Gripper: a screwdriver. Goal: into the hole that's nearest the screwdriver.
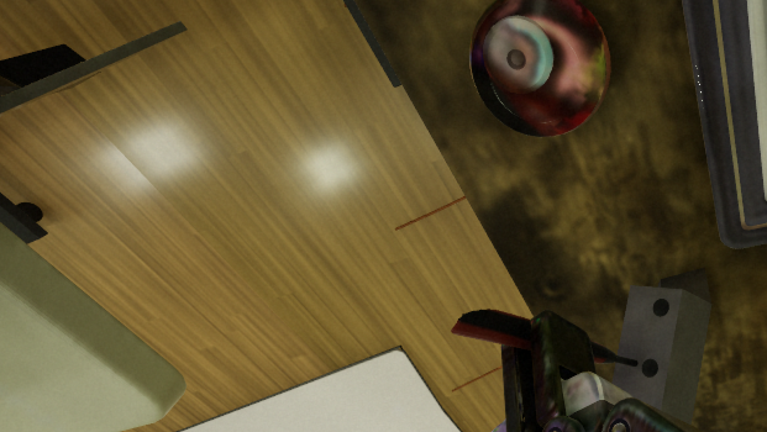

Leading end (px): (634, 363)
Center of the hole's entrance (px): (649, 368)
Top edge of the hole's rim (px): (651, 358)
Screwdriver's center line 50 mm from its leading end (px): (553, 344)
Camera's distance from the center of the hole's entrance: 20.0 cm
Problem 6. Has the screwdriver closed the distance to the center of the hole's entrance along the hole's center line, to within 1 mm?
Yes
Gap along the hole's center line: 0.0 mm
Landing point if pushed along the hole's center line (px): (634, 363)
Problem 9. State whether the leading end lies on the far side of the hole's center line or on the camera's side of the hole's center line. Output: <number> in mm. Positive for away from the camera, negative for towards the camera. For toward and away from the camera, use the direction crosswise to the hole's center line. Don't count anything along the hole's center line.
7.0
